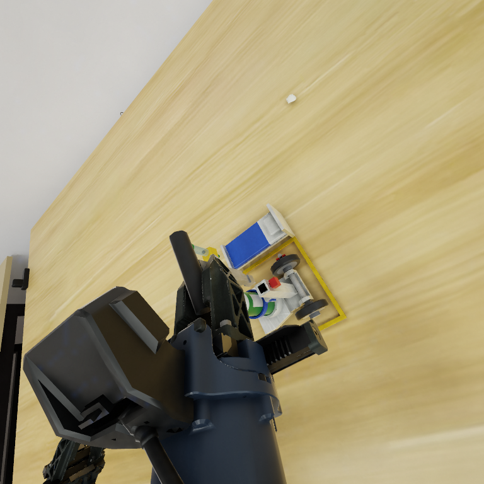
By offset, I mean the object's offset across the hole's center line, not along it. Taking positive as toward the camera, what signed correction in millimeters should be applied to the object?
+3.8 mm
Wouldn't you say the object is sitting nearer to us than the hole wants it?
No
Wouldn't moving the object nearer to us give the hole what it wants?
Yes
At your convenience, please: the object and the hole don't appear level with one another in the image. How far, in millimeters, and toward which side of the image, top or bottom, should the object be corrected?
Toward the bottom, 5.9 mm
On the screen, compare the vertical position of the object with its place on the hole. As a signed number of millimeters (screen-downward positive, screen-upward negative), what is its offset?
-5.9 mm
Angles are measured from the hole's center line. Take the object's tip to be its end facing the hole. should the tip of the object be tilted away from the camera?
no
